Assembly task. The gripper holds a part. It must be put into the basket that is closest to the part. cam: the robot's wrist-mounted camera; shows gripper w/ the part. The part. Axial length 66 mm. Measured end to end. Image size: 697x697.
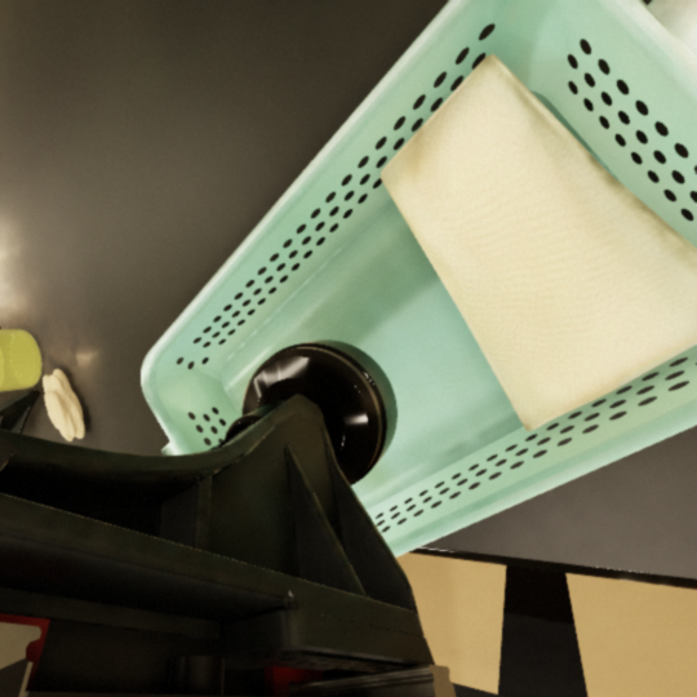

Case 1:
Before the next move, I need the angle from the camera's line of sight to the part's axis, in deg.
25°
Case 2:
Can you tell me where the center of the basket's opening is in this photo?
(366, 356)
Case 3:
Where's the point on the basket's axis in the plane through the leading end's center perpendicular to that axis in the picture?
(357, 357)
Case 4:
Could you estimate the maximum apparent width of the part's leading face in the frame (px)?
140 px
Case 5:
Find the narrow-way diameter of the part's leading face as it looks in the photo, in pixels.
127 px
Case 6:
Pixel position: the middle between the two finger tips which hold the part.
(262, 411)
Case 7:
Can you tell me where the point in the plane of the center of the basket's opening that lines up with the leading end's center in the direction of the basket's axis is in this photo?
(337, 406)
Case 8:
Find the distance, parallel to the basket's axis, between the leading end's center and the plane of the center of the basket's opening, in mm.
11.8 mm
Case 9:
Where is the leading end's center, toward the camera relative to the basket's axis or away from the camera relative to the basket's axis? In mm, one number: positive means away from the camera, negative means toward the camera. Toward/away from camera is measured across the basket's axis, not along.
21.5
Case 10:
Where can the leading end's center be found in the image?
(327, 410)
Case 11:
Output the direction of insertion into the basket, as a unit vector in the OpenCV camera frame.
[0.49, -0.17, 0.85]
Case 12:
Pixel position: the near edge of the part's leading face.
(394, 392)
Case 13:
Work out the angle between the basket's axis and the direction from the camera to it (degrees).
19°
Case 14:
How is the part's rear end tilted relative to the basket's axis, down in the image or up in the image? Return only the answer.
down
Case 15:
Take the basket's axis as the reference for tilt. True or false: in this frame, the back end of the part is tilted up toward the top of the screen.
False
